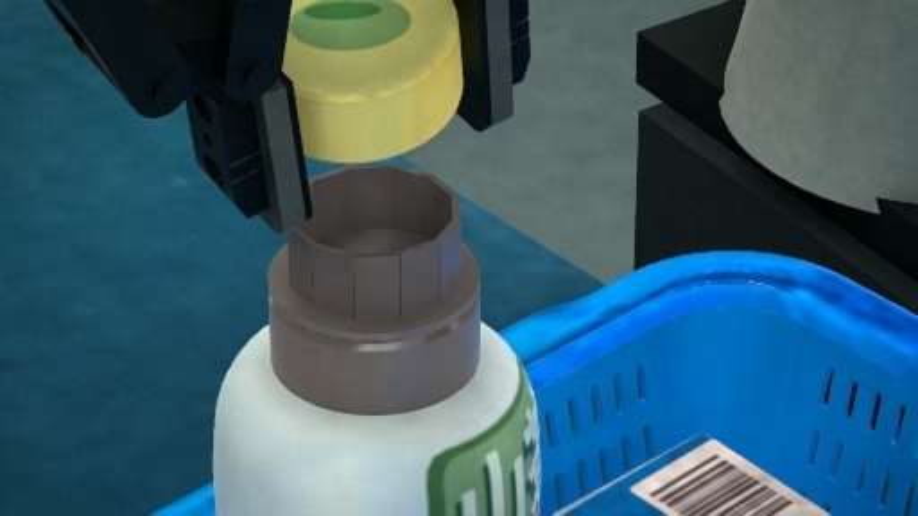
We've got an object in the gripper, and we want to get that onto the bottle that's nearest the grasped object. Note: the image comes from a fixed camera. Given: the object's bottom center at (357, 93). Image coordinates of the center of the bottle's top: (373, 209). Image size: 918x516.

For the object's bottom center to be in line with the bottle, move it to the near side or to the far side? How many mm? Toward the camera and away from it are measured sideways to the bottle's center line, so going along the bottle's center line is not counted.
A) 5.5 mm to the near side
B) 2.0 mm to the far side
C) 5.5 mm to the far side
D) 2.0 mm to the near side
B

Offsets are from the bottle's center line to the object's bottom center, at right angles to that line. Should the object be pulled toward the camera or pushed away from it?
pushed

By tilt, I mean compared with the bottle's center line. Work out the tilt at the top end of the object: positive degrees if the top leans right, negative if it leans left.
-4°

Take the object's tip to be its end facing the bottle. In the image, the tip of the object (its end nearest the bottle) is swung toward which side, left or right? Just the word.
right

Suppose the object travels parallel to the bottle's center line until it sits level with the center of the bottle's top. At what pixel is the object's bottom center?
(359, 215)

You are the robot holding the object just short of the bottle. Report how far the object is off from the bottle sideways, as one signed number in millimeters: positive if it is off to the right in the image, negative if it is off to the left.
-2.7 mm

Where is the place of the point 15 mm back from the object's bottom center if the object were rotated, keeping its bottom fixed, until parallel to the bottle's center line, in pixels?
(356, 24)

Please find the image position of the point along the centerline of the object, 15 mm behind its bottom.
(351, 34)

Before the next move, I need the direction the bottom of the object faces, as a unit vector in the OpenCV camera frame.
[0.06, 0.70, 0.71]

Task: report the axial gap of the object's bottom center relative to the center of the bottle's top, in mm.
27.3 mm

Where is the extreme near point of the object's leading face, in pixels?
(360, 166)

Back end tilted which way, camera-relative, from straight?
Toward the camera.

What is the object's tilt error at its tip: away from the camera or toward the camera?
The tip is off by 12° away from the camera.
